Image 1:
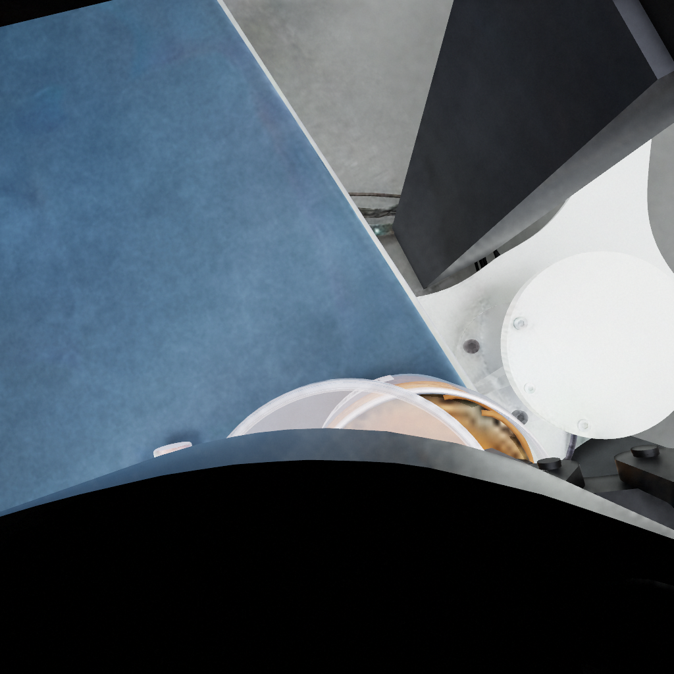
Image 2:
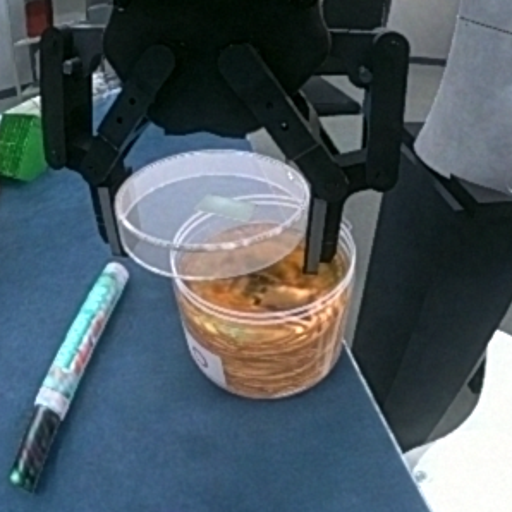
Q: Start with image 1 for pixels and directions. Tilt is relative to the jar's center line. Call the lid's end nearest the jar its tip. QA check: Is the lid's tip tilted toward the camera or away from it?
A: The tip is tilted 3° away from the camera.

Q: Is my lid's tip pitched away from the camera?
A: Yes.

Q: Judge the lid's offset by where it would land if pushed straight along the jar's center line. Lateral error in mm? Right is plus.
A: -23 mm

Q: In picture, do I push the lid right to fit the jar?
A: Yes

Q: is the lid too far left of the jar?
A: yes

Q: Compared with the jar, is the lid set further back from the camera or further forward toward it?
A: Further forward
